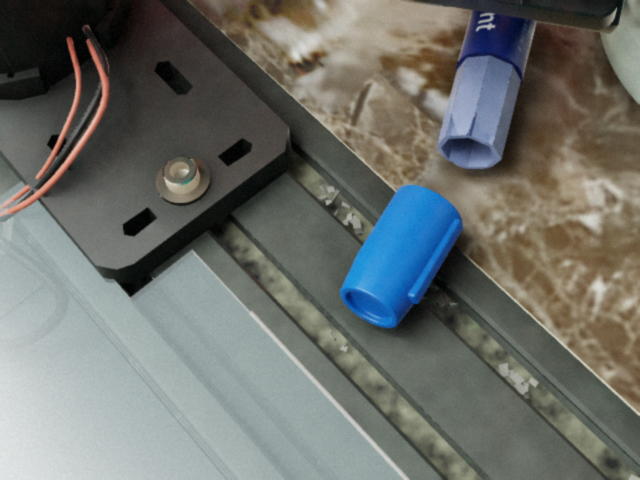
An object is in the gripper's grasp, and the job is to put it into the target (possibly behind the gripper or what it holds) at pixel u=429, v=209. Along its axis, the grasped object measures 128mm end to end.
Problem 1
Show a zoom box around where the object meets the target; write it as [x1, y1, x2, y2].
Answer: [270, 0, 610, 340]
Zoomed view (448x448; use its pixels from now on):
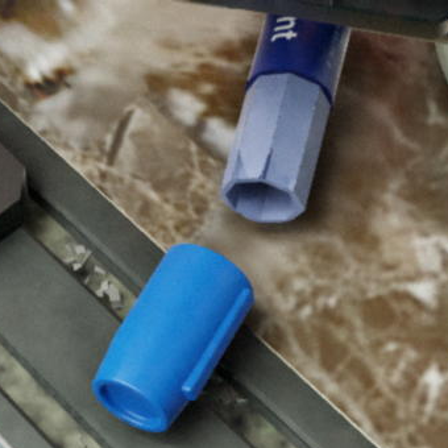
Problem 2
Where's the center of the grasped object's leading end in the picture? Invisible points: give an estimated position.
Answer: (261, 201)
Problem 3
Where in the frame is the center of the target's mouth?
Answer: (210, 275)
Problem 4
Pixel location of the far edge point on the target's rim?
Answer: (199, 293)
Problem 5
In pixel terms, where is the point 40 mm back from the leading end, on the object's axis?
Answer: (300, 53)
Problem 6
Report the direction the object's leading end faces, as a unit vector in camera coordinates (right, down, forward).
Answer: [-0.28, 0.87, -0.41]
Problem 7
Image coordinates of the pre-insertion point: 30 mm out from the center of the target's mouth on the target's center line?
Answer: (273, 172)
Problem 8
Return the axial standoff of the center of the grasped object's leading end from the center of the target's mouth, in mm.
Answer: 20.1 mm
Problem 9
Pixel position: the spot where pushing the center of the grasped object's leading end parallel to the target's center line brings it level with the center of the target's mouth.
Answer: (218, 271)
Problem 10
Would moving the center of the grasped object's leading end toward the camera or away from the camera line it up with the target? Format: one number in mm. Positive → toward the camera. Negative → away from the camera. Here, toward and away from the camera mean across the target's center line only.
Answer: -3.2
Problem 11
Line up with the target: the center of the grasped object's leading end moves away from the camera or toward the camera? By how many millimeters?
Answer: Away, 3.2 mm
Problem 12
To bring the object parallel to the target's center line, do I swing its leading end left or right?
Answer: Left
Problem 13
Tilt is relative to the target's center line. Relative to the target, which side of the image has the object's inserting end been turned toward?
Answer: Right
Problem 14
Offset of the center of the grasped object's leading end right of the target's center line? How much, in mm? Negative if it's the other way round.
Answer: 1.1
